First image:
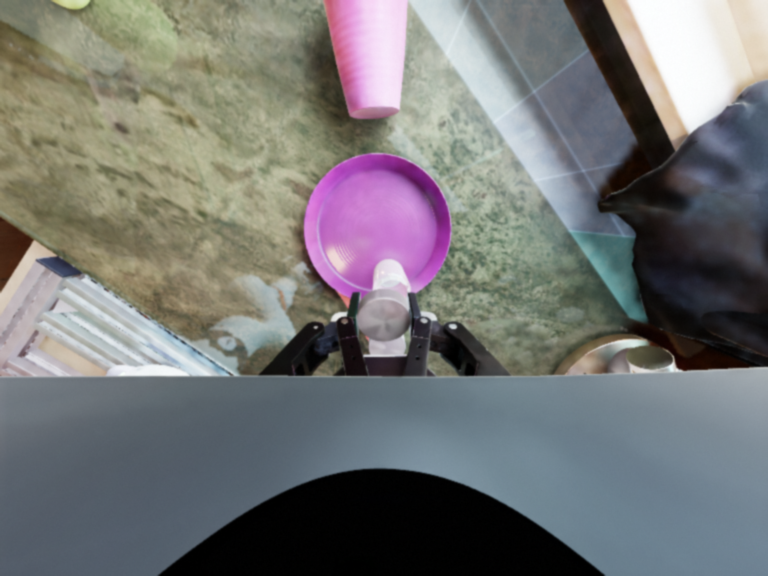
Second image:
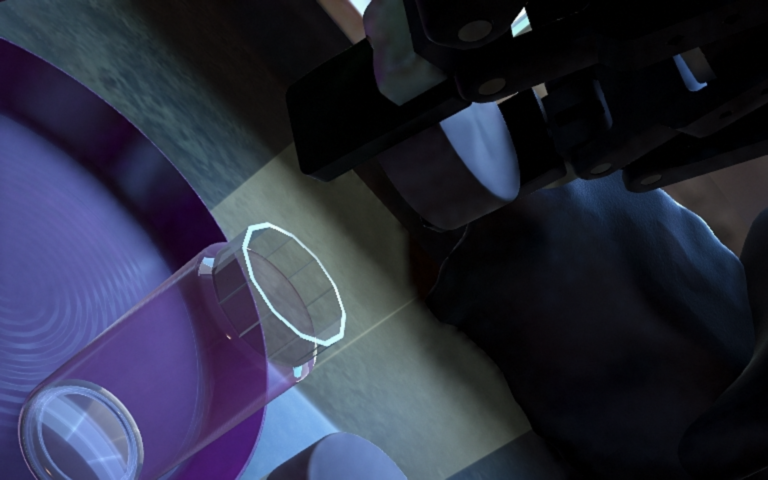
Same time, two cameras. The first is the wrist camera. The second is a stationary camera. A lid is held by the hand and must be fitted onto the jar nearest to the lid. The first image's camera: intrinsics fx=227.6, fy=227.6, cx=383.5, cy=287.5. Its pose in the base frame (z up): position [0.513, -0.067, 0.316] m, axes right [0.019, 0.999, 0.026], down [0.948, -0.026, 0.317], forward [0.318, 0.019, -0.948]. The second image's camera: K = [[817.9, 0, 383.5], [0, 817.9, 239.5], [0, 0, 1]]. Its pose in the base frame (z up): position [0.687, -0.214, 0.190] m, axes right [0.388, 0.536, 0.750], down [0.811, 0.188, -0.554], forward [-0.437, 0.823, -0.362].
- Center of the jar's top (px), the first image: [392, 295]
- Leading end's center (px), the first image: [383, 310]
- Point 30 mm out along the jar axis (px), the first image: [394, 306]
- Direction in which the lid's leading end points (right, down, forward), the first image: [-0.01, -0.49, 0.87]
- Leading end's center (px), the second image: [414, 143]
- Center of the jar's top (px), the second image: [296, 282]
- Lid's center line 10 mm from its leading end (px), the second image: [451, 122]
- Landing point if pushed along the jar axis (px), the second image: [264, 260]
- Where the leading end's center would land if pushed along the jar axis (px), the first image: [382, 291]
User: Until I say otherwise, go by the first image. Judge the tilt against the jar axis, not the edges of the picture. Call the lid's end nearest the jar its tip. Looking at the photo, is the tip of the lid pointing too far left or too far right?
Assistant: It's pointing too far right.
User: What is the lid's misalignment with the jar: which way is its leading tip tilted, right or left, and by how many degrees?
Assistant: Right, 2 degrees
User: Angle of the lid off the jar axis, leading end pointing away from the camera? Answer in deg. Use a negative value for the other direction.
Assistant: -11
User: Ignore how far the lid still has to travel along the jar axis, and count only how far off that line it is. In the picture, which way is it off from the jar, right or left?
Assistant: left
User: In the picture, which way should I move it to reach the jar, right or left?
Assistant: right
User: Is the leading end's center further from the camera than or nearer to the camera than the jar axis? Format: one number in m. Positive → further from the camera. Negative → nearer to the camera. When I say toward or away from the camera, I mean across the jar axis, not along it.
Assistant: -0.0058
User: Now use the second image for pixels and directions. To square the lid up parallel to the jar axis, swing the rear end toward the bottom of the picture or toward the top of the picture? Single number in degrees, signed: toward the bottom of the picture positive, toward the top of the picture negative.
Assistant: -9
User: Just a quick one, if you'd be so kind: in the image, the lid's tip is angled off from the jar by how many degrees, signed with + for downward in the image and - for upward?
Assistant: -9°
